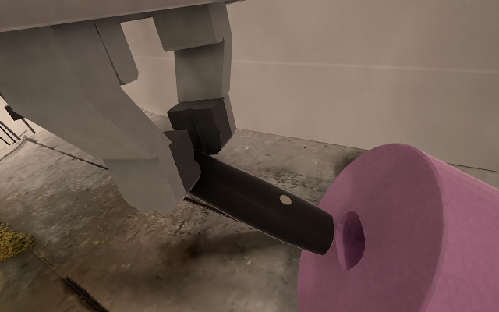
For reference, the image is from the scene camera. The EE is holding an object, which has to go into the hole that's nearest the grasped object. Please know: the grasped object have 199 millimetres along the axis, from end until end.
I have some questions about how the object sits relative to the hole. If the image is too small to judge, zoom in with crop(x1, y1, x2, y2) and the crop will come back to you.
crop(170, 82, 400, 312)
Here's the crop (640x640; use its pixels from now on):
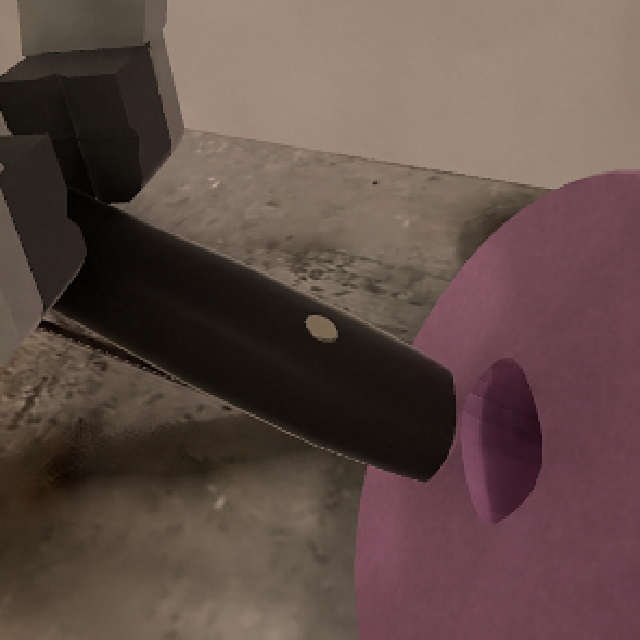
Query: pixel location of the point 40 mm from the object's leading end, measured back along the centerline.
(150, 284)
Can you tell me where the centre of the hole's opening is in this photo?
(497, 435)
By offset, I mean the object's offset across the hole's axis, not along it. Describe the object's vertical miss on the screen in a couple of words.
Too far down
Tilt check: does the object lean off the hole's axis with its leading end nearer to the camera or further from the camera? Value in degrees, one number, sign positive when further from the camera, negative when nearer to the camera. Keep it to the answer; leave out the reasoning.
-8.4
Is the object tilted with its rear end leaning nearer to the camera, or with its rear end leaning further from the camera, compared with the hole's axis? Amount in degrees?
Further, 8.4 degrees
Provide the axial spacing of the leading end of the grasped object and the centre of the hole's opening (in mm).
5.4 mm
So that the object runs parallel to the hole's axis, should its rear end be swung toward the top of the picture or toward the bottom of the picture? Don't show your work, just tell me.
Down
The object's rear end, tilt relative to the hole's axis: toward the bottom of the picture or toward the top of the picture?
Up
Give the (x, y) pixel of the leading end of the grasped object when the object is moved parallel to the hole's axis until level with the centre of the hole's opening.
(487, 450)
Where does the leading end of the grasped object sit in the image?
(448, 433)
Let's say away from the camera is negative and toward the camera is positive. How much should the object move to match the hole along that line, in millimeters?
+0.9 mm
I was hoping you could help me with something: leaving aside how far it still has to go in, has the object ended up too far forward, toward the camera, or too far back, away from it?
back
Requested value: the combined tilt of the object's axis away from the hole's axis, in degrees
8.7 degrees
